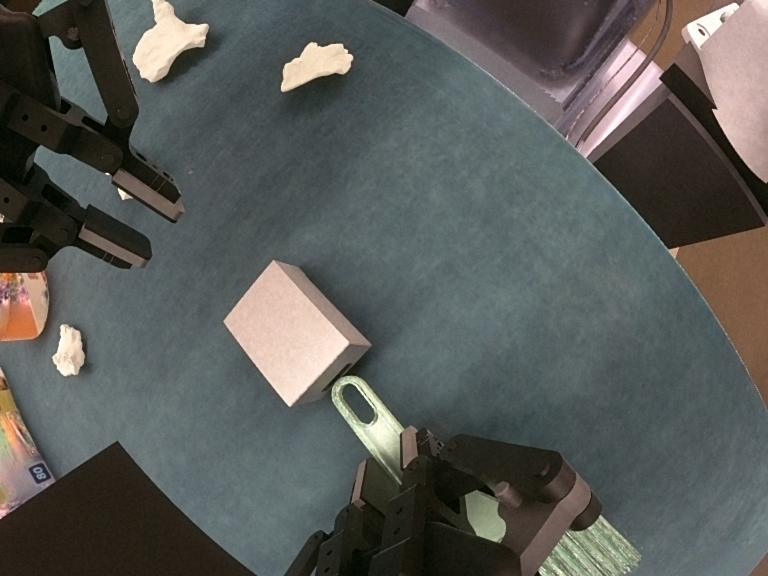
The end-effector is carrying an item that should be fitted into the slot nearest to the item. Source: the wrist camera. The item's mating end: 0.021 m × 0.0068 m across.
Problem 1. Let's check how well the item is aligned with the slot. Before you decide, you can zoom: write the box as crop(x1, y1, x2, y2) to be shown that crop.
crop(290, 340, 430, 480)
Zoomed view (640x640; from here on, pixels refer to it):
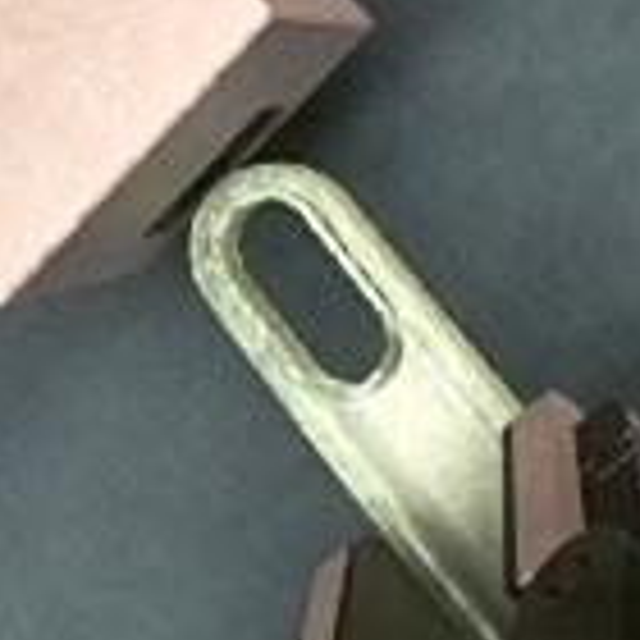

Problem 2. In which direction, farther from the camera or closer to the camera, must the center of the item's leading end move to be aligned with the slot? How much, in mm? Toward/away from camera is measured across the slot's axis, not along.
Hard to tell from this view: somewhere between 10 mm closer and 0 mm. I'd look again from closer, or from another side.

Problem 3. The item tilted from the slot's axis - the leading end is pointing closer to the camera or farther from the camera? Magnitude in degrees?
farther, 1°

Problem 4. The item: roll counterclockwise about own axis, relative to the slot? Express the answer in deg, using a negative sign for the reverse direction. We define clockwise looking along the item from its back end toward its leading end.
0

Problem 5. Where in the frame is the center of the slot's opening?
(212, 172)

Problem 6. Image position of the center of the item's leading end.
(226, 182)

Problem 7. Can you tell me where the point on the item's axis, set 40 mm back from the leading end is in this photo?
(434, 448)

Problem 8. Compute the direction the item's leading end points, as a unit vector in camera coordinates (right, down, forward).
[-0.62, -0.71, 0.34]

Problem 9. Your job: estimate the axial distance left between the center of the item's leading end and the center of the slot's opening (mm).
1 mm

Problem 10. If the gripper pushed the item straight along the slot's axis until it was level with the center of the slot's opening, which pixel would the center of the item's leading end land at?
(219, 174)

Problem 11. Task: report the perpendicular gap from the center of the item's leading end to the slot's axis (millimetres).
3 mm
